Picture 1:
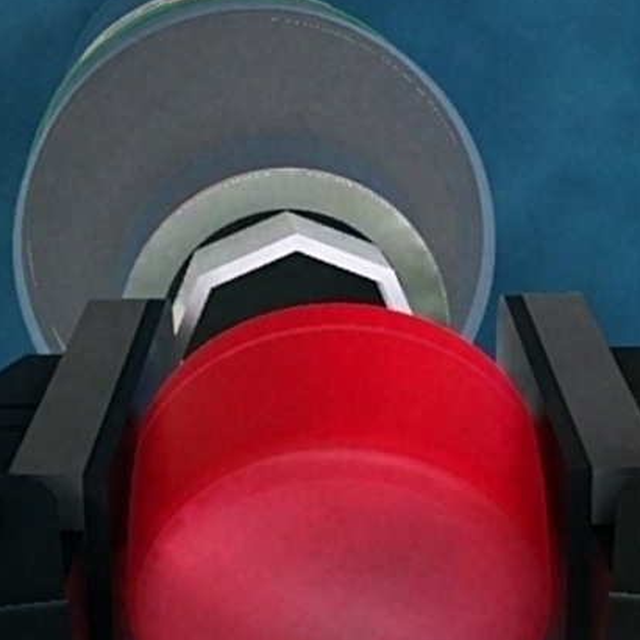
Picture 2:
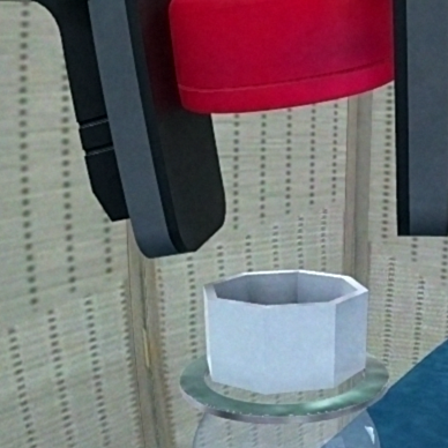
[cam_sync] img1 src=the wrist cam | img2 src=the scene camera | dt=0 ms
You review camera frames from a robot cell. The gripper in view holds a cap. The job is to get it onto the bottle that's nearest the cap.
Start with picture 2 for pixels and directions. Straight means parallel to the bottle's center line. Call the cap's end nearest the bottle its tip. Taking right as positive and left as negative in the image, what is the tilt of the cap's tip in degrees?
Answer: 9°

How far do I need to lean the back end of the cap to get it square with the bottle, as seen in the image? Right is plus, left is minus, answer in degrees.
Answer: 9°

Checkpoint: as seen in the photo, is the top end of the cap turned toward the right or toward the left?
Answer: left

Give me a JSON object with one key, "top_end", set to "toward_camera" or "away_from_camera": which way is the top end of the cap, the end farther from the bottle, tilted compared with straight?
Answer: {"top_end": "toward_camera"}

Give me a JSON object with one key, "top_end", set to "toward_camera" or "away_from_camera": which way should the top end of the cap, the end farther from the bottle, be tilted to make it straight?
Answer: {"top_end": "away_from_camera"}

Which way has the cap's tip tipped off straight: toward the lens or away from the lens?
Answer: Away from the lens, by 19°.
